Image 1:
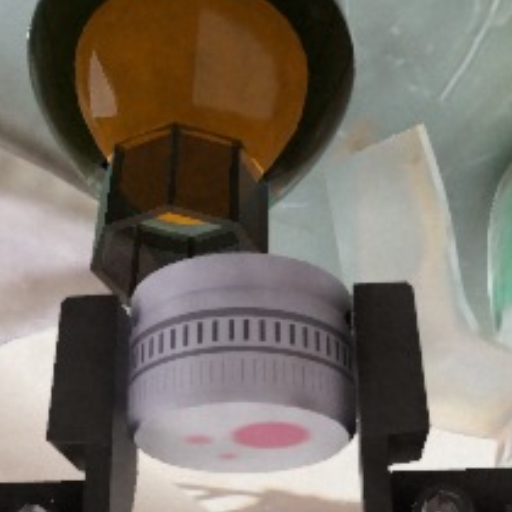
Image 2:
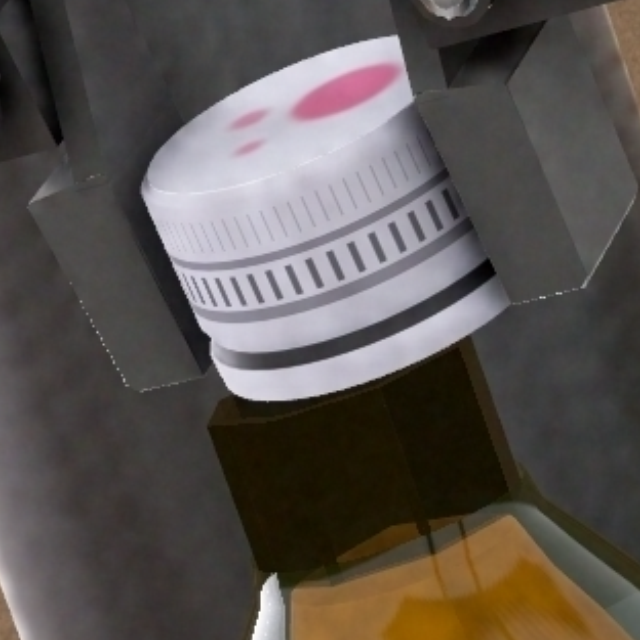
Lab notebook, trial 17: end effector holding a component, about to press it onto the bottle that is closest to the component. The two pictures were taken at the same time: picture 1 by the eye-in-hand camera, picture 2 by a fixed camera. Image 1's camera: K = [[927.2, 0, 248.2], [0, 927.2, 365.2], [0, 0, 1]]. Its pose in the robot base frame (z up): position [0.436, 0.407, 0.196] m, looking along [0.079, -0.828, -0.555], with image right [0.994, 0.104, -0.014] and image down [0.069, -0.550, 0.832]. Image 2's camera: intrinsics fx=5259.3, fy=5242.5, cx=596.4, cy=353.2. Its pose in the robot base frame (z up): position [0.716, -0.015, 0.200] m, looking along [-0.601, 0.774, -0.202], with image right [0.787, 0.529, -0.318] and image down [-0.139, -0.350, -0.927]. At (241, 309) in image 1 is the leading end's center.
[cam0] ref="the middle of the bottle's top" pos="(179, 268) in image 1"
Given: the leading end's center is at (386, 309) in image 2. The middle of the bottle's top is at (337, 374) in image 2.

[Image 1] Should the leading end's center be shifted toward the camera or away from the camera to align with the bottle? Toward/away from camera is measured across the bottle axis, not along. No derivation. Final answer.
Toward
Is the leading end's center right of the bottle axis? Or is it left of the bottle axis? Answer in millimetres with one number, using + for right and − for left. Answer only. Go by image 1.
8
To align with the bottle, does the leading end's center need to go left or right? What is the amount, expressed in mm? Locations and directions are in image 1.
8 mm left
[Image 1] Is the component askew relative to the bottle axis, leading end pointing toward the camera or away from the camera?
Toward
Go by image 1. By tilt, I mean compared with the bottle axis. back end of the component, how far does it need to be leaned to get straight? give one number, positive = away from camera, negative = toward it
-10°
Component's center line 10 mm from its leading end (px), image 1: (241, 378)
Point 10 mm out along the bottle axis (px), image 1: (174, 329)
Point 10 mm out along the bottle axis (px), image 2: (297, 263)
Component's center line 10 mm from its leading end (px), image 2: (338, 203)
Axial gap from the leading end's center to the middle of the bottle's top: 5 mm
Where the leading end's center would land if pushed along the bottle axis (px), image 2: (406, 366)
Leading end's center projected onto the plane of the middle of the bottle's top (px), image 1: (242, 279)
